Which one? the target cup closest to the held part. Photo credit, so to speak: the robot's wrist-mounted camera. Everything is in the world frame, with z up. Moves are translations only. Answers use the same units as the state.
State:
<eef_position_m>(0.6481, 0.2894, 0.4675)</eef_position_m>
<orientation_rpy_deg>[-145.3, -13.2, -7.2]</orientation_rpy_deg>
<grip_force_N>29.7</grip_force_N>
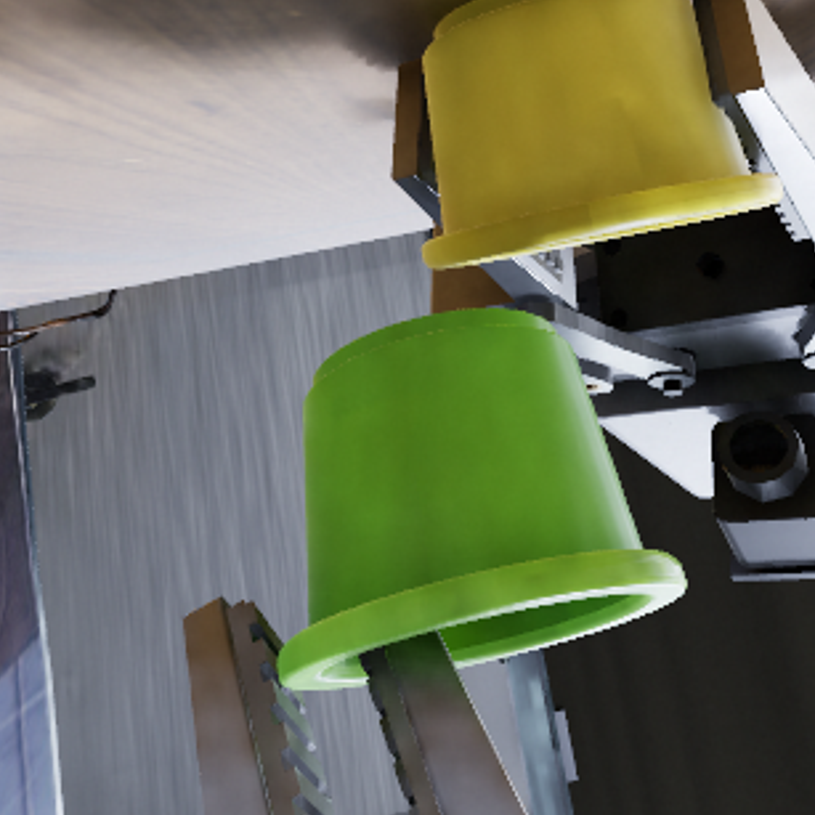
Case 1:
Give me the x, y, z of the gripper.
(0.6481, 0.2894, 0.4675)
